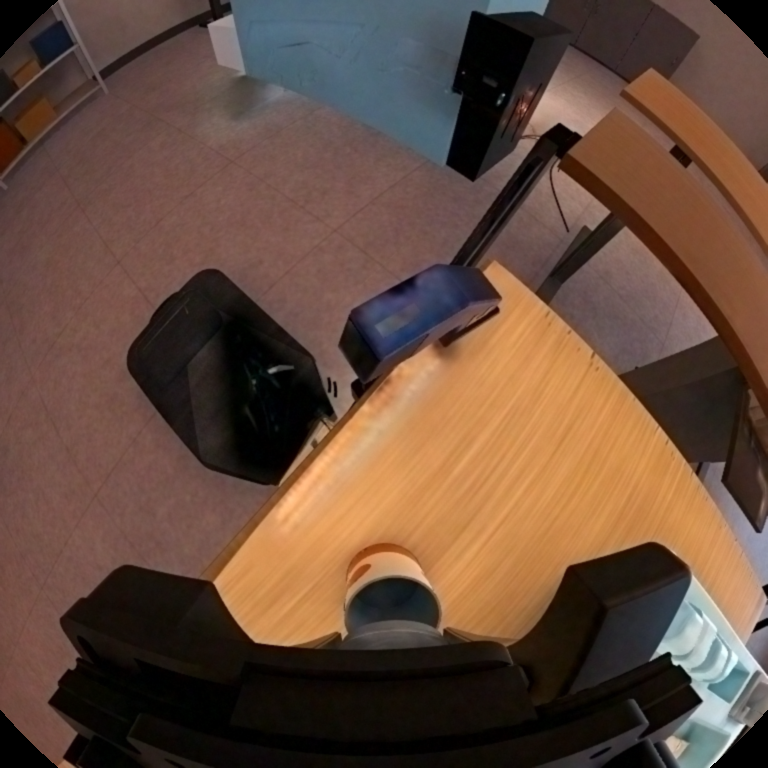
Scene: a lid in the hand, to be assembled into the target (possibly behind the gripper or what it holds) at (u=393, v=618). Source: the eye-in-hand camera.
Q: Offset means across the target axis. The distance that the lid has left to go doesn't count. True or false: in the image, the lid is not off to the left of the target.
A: False
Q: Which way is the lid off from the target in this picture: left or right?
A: left
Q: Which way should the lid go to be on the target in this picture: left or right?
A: right
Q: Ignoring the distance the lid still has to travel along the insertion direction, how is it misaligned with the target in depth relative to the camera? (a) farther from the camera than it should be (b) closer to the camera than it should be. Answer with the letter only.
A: a
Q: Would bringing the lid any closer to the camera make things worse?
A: No
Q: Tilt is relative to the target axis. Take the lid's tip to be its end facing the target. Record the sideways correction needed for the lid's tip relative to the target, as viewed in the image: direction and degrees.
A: Left, 6.6°
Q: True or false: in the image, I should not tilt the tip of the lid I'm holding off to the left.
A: False
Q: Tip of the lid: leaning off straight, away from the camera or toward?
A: Toward
